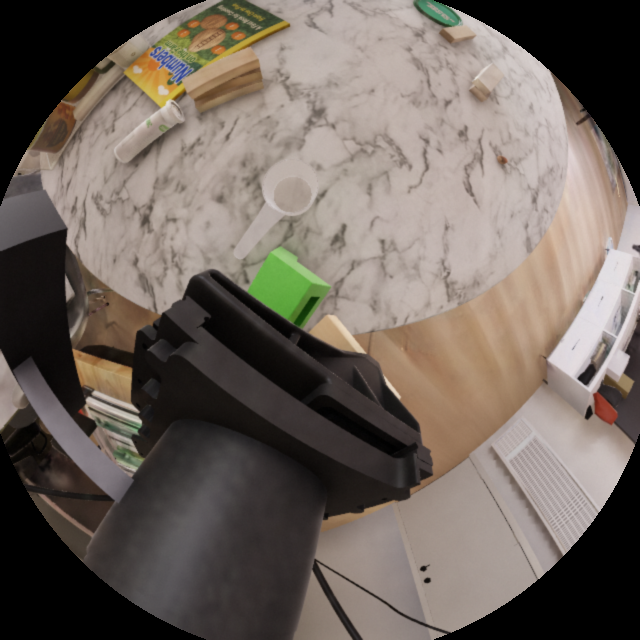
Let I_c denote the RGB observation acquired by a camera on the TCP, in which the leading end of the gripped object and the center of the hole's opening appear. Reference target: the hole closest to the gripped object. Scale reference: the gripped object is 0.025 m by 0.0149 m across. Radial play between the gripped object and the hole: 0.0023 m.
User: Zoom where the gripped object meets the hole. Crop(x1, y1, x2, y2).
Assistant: crop(270, 250, 370, 350)
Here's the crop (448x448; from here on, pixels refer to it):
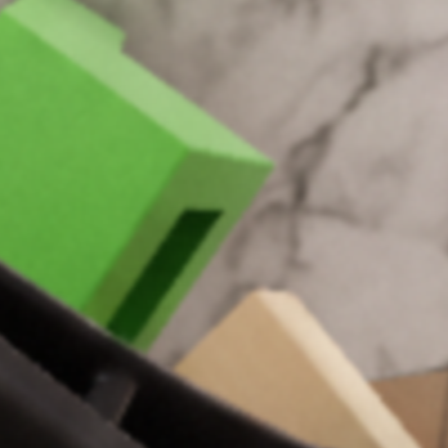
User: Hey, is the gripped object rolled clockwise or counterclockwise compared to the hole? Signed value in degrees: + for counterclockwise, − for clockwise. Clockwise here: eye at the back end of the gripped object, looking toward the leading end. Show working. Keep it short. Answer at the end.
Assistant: Across its leading end, its midline runs from (170, 392) to (274, 289)
Matched to the hole, that would run from (169, 392) to (275, 289)
So it's rolled about 1° counterclockwise
=> +1
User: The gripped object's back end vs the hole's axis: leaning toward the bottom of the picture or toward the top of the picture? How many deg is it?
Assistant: Down, 13 degrees
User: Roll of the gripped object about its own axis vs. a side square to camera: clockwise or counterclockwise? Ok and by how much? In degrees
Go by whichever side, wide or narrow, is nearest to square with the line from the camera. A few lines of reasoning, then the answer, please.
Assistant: Across its leading end, its midline runs from (170, 392) to (274, 289)
Square to the camera, that would run from (159, 389) to (282, 294)
So it's rolled about 21° counterclockwise
=> Counterclockwise, 21 degrees
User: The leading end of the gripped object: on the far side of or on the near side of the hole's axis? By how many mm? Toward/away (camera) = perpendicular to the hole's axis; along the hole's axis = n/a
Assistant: Can't tell exactly from this view: somewhere between 11.0 mm to the near side and 1.0 mm to the far side. A closer look or another angle would help.
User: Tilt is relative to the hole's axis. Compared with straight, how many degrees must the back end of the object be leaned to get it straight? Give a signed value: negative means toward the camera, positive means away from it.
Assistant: +8°
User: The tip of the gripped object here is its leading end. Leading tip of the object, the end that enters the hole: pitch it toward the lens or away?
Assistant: Toward the lens
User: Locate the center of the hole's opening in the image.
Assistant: (156, 280)
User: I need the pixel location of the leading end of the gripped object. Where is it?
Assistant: (221, 342)
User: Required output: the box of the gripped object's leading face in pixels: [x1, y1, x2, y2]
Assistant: [146, 286, 293, 393]
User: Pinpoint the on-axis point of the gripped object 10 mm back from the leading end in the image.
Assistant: (258, 389)
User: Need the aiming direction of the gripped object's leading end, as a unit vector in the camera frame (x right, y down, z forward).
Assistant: [-0.58, -0.74, 0.33]
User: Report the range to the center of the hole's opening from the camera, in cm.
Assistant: 17.5 cm
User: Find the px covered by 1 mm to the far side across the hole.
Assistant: 1.6
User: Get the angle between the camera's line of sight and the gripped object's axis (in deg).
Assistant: 72 degrees
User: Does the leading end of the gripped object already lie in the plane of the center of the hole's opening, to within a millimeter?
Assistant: No
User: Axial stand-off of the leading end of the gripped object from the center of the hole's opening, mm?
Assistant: 15.9 mm
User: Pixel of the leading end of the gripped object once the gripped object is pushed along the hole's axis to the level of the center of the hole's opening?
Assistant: (147, 282)
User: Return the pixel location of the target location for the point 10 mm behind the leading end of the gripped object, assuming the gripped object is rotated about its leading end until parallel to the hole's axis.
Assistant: (269, 380)
